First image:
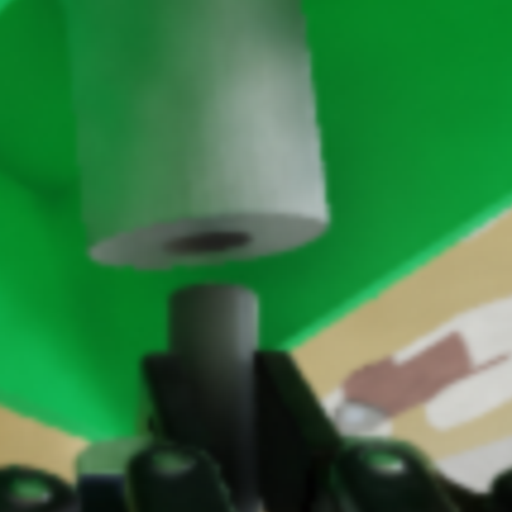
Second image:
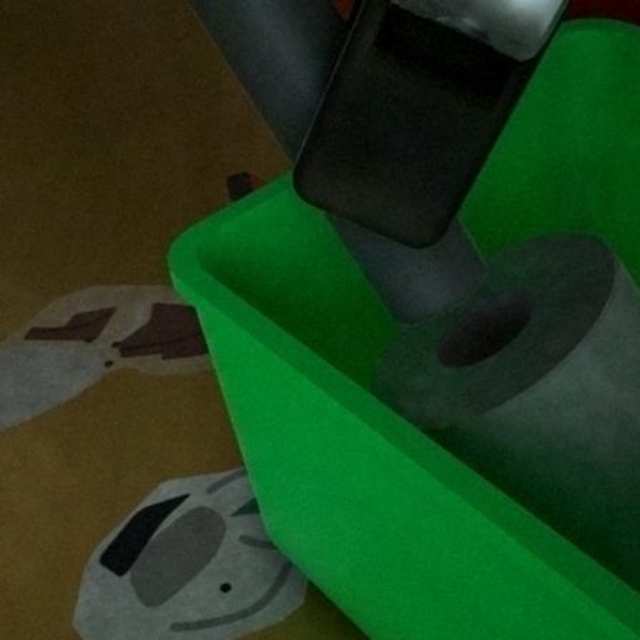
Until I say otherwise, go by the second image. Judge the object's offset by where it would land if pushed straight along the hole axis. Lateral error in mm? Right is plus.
-2.2 mm
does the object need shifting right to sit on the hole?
yes
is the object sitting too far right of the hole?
no
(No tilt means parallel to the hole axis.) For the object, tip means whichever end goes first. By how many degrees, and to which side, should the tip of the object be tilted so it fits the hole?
5° to the right
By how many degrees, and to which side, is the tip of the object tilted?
5° to the left
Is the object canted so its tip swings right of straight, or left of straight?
Left
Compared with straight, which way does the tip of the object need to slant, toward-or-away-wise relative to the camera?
Away from the camera
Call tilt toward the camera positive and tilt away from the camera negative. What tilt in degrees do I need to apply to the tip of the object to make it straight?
-5°
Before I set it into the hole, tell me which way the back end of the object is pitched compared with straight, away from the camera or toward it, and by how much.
Away from the camera by 5°
